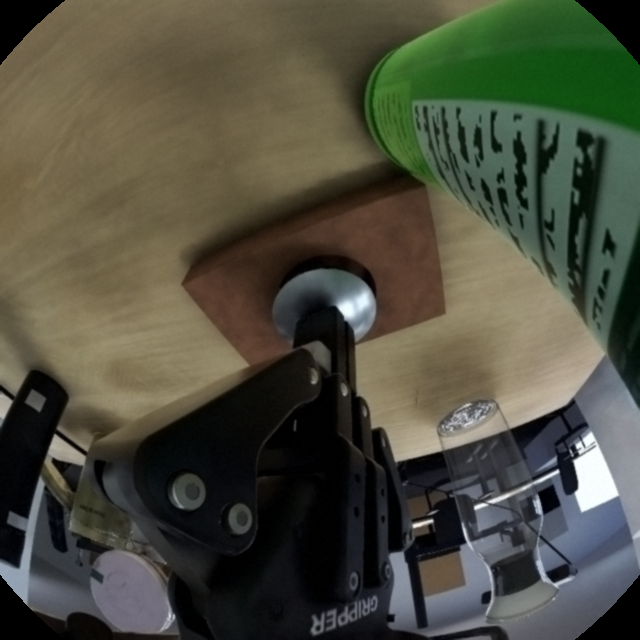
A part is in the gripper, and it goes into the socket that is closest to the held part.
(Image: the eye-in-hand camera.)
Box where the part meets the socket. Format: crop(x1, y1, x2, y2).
crop(240, 190, 440, 390)
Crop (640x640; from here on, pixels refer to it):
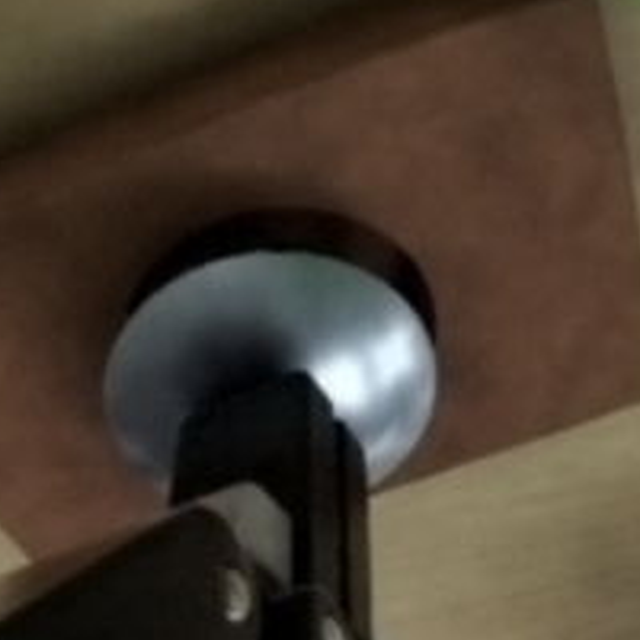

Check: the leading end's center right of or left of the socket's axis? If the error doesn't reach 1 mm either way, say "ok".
Left
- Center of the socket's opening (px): [280, 347]
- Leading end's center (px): [267, 369]
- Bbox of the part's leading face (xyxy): [121, 240, 410, 476]
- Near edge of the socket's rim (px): [260, 208]
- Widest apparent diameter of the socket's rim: 317 px
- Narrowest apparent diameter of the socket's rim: 252 px
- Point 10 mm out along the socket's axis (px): [286, 386]
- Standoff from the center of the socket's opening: 6.0 mm
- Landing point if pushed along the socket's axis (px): [264, 346]
